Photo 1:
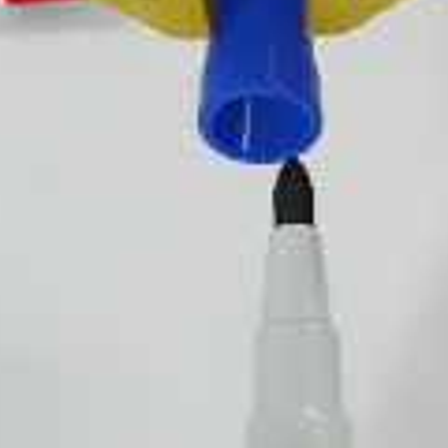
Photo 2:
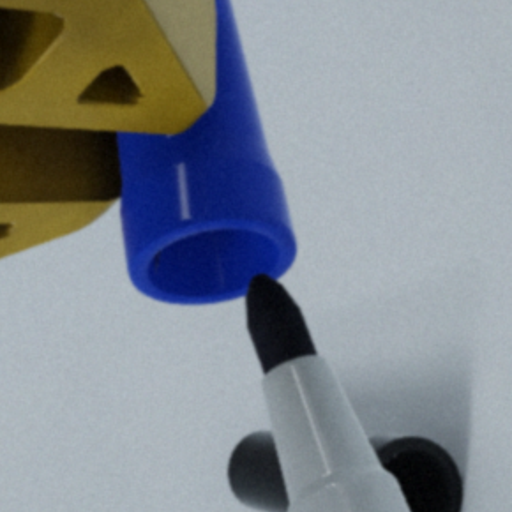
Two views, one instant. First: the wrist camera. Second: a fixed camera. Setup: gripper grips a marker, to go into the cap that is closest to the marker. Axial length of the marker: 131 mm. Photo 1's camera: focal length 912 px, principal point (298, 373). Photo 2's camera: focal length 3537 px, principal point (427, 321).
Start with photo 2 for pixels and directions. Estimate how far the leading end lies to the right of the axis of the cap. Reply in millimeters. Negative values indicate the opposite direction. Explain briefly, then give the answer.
Leading end at (258, 276), cap at (213, 264)
Gap along the axis ≈ 2.8 mm
Pushed straight in, it lands at (252, 246)
Its miss has a component of 41.4 px to the right
Scale that way ≈ 12.39 px/mm
Offset = 41.4 / 12.39 = 3.3 mm
Final answer: +3.3
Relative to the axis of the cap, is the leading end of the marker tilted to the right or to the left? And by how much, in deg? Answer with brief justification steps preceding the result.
Leading end at (258, 276)
10 mm back along its center line: (299, 386)
If it were straight, that would be at (278, 385)
The difference has a component of 20.2 px to the right
At about 12.65 px/mm, that's 20.2 / 12.65 = 1.6 mm
Its back end leans asin(1.6 / 10) = 9° that way, so its leading end points to the left
Final answer: left, 9 degrees
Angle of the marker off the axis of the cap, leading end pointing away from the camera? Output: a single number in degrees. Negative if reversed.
-7
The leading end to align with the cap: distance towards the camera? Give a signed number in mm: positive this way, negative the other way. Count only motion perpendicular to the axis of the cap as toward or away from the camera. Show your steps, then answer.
Photo 2: leading end at (258, 276), cap at (213, 264)
Photo 1: leading end at (292, 158), cap at (260, 128)
Let g be the gap along the axis, d the offset away from photo 2's camera, and s the offset to the right in photo 2
s ≈ 3.3 mm
In photo 2 it looks 1.6 mm out along the axis: 0.87 g + 0.49 d = 1.6
In photo 1 it looks 3.5 mm across the axis (right is positive): -0.77 d + 0.64 s = 3.5
Solving: g = 2.9 mm, d = -1.8 mm
Final answer: -1.8
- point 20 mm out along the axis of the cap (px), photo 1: (261, 291)
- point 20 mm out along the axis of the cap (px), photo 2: (253, 483)
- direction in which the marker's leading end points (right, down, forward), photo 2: [-0.34, -0.88, 0.34]
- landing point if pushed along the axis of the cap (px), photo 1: (292, 136)
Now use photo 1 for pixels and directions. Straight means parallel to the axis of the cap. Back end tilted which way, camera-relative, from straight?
Away from the camera.
